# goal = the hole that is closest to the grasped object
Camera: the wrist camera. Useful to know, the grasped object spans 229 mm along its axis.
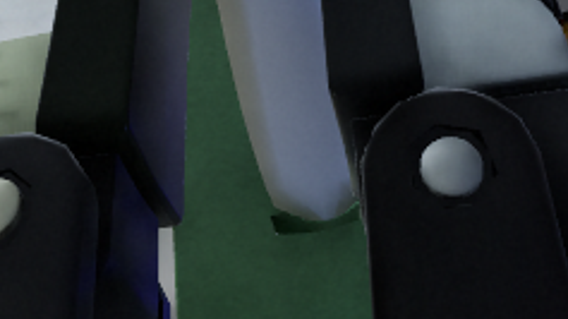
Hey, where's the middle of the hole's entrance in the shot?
(316, 219)
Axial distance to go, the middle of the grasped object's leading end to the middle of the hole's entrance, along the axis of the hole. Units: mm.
Can't tell exactly from nearly end-on: probably 16 to 35 mm. A look from the side would settle it.
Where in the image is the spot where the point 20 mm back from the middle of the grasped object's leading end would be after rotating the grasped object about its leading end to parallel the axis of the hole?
(320, 183)
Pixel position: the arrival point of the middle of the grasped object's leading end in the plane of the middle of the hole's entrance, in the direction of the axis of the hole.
(329, 243)
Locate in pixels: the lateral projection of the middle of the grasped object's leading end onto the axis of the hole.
(310, 187)
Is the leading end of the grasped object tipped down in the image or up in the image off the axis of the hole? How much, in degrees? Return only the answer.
Down, 16°
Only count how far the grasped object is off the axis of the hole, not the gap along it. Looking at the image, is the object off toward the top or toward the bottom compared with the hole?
It's off toward the bottom of the image.
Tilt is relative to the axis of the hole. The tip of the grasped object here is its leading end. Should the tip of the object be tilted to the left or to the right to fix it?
The tip should be tilted to the left.
